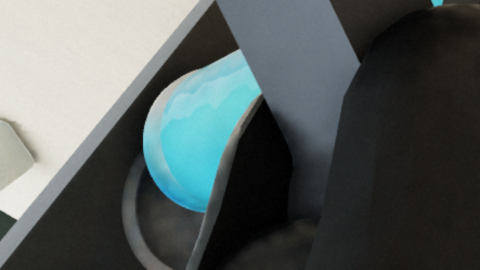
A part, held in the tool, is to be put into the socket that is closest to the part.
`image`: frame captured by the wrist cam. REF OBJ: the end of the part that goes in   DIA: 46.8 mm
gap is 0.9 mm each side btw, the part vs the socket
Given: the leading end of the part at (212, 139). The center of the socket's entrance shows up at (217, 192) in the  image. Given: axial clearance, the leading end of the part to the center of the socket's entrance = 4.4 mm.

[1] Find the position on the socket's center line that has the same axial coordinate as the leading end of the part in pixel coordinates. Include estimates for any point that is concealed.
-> (224, 189)

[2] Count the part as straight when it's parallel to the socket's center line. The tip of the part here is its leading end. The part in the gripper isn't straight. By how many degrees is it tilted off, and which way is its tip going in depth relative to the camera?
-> 7°, tip toward the camera

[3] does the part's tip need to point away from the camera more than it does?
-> yes

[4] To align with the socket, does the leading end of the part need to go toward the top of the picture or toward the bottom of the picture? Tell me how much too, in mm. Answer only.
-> Down, 16.6 mm

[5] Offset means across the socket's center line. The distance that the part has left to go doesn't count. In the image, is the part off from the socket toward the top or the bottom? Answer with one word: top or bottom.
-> top
